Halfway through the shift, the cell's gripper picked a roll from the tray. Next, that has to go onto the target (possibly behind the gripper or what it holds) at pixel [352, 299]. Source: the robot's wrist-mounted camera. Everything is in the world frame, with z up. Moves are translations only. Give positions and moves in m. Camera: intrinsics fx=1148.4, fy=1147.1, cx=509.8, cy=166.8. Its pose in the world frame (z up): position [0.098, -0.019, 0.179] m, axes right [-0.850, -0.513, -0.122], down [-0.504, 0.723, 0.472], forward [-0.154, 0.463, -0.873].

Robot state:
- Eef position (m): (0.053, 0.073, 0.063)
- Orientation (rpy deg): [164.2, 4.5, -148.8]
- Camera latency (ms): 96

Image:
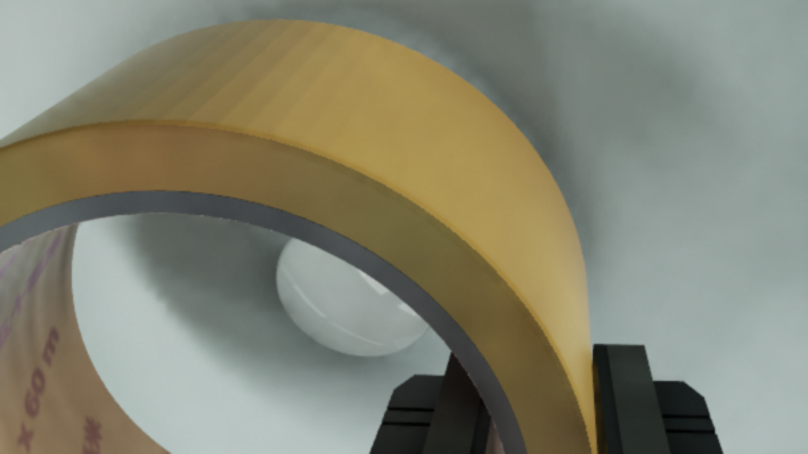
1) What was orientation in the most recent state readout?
[164.2, 4.5, -148.8]
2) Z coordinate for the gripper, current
0.063
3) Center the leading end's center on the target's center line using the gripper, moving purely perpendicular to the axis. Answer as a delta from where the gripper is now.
(-0.008, 0.002, 0.000)
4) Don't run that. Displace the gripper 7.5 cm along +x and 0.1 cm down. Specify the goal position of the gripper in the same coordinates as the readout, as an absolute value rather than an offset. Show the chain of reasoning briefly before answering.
Now at (0.053, 0.073, 0.063)
Move by (0.075, 0.000, -0.001)
x: 0.053 + 0.075 = 0.128
y: 0.073 + 0.000 = 0.073
z: 0.063 - 0.001 = 0.062
Final answer: (0.128, 0.073, 0.062)
